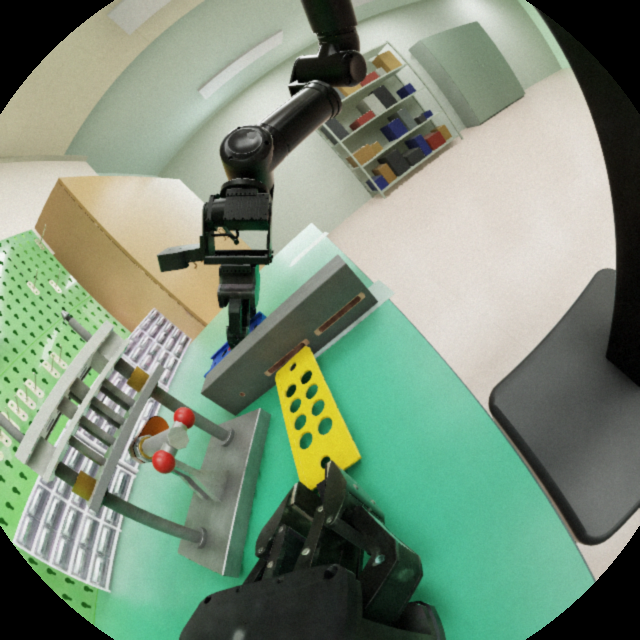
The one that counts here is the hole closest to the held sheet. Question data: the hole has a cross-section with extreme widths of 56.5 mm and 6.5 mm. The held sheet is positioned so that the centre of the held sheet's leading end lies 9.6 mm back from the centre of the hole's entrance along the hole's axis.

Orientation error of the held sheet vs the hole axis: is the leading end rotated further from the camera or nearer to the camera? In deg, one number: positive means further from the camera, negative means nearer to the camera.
1
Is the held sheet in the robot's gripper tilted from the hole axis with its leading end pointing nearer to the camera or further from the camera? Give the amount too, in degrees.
further, 1°
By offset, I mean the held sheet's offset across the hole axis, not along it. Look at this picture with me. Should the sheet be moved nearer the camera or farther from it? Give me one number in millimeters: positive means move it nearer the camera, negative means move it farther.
-4.7 mm
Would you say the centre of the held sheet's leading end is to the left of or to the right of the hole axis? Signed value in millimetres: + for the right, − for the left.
5.2
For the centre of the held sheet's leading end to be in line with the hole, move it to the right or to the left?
left
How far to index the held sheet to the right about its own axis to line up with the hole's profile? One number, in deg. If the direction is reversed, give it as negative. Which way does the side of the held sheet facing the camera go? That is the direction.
0
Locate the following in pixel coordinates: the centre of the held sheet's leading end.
x=291, y=359
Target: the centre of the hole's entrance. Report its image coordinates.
x=286, y=358
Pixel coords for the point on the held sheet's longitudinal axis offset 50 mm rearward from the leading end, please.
x=300, y=389
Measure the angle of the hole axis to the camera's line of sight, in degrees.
36°
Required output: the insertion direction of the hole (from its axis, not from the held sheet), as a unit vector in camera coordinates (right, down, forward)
[-0.14, -0.46, 0.88]
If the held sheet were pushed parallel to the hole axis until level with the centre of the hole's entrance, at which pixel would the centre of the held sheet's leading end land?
x=290, y=354
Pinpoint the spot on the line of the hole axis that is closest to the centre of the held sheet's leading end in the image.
x=286, y=363
